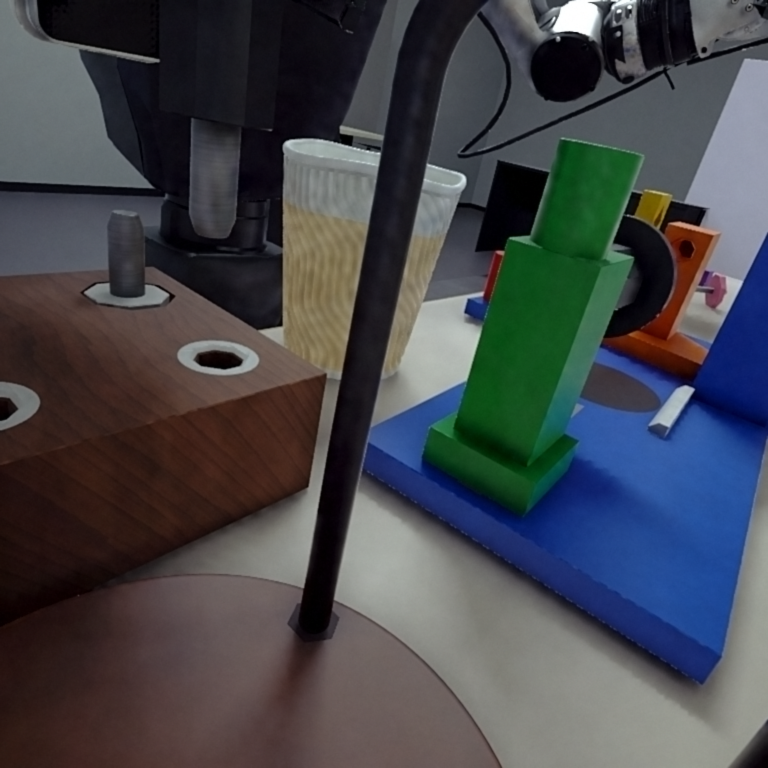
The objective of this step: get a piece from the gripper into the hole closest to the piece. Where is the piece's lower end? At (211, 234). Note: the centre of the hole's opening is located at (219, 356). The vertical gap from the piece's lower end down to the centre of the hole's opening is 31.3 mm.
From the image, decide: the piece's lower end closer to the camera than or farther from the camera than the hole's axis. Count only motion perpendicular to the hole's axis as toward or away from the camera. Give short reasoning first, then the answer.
Bottom at (211, 234), hole at (219, 356)
Gap along the axis ≈ 31.3 mm
Pushed straight in, it lands at (205, 357)
Its miss has a component of 2.1 px closer to the camera
Scale that way ≈ 1.69 px/mm
Offset = 2.1 / 1.69 = 1.2 mm
=> Closer
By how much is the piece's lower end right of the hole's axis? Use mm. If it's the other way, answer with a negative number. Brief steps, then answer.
Bottom at (211, 234), hole at (219, 356)
Gap along the axis ≈ 31.3 mm
Pushed straight in, it lands at (205, 357)
Its miss has a component of 13.4 px left
Scale that way ≈ 4.11 px/mm
Offset = 13.4 / 4.11 = 3.3 mm
=> -3.3
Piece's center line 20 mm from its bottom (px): (216, 140)
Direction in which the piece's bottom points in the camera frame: [-0.18, 0.88, 0.43]
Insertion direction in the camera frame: [-0.19, 0.88, 0.44]
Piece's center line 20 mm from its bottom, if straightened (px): (216, 140)
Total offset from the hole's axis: 3.5 mm
